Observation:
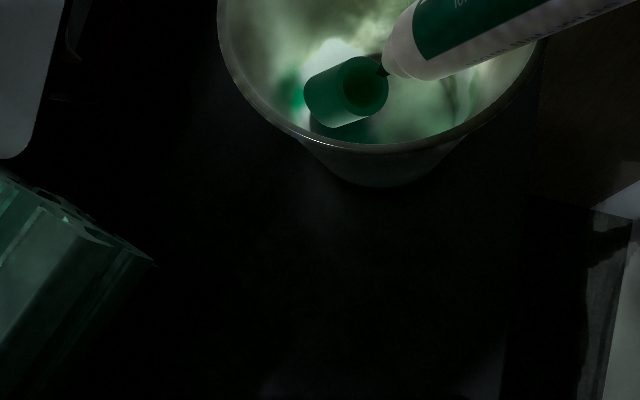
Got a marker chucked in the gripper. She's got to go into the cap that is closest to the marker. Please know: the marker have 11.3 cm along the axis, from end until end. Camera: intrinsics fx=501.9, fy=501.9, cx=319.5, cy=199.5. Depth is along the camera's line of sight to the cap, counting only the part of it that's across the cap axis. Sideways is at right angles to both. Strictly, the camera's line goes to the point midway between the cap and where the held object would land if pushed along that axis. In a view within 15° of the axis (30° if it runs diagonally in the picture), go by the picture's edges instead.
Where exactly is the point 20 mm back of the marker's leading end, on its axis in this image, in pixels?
[421, 47]
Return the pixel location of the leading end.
[381, 69]
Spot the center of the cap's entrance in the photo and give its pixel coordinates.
[363, 86]
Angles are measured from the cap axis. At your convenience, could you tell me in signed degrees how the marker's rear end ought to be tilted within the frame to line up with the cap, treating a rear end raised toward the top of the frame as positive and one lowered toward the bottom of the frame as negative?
-3.5°
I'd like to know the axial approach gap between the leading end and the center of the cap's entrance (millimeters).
8.7
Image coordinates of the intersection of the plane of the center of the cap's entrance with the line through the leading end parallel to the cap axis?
[366, 75]
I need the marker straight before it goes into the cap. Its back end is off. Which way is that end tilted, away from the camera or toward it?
Toward the camera.
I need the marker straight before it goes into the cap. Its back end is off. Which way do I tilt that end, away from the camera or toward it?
Away from the camera.
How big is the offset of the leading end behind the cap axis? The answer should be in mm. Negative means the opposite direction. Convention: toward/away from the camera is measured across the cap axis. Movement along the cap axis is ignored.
1.9
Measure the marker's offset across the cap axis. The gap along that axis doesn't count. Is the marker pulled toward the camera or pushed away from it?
pushed
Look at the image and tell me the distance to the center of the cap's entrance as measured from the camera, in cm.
14.1 cm
